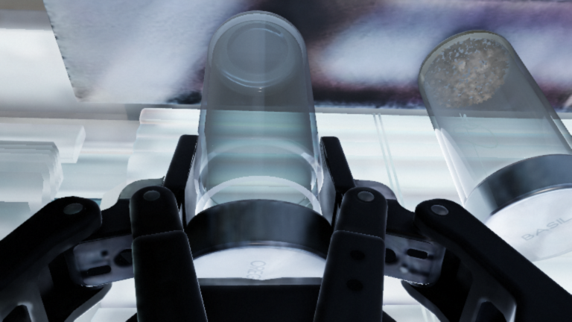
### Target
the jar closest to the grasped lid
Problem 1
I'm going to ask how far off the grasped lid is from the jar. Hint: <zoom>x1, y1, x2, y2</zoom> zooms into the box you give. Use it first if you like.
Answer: <zoom>100, 72, 350, 322</zoom>
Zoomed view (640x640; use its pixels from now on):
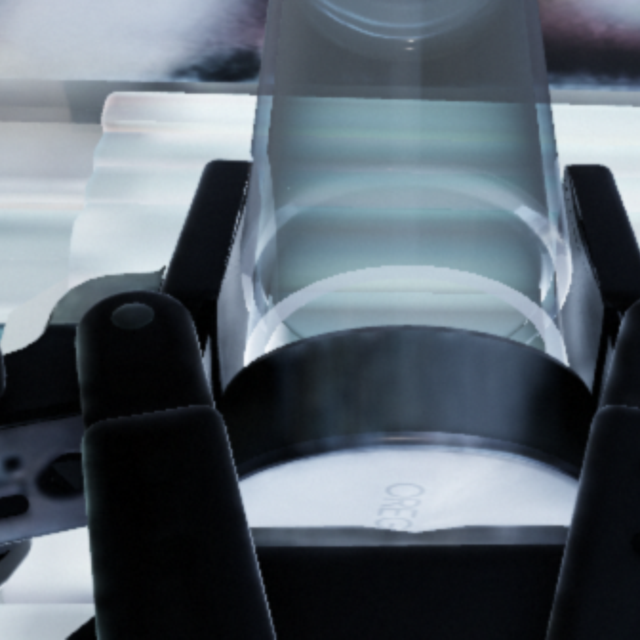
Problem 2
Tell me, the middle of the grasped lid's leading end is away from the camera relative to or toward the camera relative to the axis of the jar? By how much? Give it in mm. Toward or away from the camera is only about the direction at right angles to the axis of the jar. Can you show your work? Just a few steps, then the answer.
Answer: Leading end at [408, 414], jar at [406, 370]
Gap along the axis ≈ 4.0 mm
Pushed straight on, it lands at [408, 387]
Its miss has a component of 16.7 px away from the camera
Scale that way ≈ 4.85 px/mm
Offset = 16.7 / 4.85 = 3.4 mm
=> 3.4 mm away
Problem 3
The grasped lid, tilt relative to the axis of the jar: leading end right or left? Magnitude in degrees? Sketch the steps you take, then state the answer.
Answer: Leading end at [408, 414]
10 mm back along its center line: [407, 494]
If it were straight, that would be at [409, 488]
The difference has a component of 1.4 px left
At about 8.74 px/mm, that's 1.4 / 8.74 = 0.2 mm
Its back end leans asin(0.2 / 10) = 1° that way, so its leading end points right
=> 1° right
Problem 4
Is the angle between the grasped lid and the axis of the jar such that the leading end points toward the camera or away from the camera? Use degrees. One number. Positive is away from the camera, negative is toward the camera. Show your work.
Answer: If it were straight, the grasped lid would be seen about 56° from end-on
It's seen about 65° from end-on
Its back end leans 65 - 56 = 9° away from the camera, so its leading end points toward the camera
=> -9
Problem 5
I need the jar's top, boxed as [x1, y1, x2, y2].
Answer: [244, 264, 567, 456]
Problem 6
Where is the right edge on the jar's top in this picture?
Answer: [566, 368]
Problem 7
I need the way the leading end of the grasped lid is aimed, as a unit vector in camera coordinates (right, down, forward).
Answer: [-0.02, -0.83, 0.56]
